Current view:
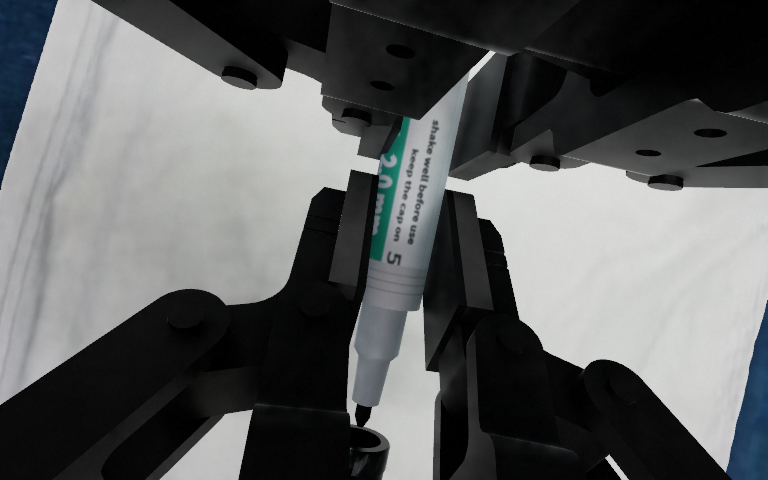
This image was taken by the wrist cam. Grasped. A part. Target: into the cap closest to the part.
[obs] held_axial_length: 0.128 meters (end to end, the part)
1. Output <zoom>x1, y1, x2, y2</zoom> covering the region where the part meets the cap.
<zoom>270, 300, 440, 470</zoom>
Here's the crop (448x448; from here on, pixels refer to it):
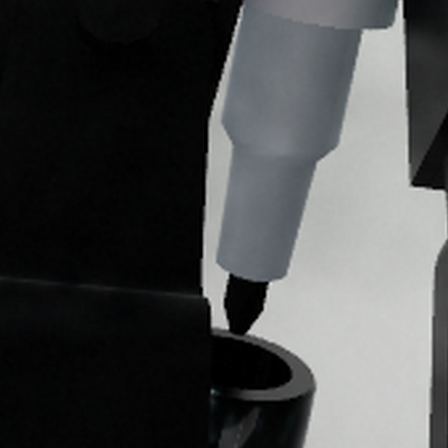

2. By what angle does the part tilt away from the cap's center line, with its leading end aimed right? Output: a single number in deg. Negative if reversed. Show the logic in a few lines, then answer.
Leading end at [237, 332]
30 mm back along its center line: [302, 20]
If it were straight, that would be at [304, 16]
The difference has a component of 1.2 px left
At about 10.82 px/mm, that's 1.2 / 10.82 = 0.1 mm
Its rear end leans asin(0.1 / 30) = 0° that way
Answer: 0

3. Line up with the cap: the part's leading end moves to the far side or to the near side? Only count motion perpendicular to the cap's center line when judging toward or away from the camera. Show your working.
Leading end at [237, 332], cap at [230, 361]
Gap along the axis ≈ 2.1 mm
Pushed straight in, it lands at [233, 355]
Its miss has a component of 6.7 px to the far side
Scale that way ≈ 4.15 px/mm
Offset = 6.7 / 4.15 = 1.6 mm
Answer: Near side

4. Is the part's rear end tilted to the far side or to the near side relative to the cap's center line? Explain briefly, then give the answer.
If it were straight, the part would be seen about 70° from end-on
It's seen about 65° from end-on
Its rear end leans 70 - 65 = 5° to the near side, so its leading end points to the far side
Answer: Near side

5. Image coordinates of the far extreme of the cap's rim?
[235, 338]

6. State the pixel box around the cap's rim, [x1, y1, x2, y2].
[168, 335, 291, 390]

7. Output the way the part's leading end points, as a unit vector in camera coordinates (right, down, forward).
[-0.20, 0.98, 0.07]

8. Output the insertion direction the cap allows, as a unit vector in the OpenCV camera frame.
[-0.21, 0.98, -0.03]
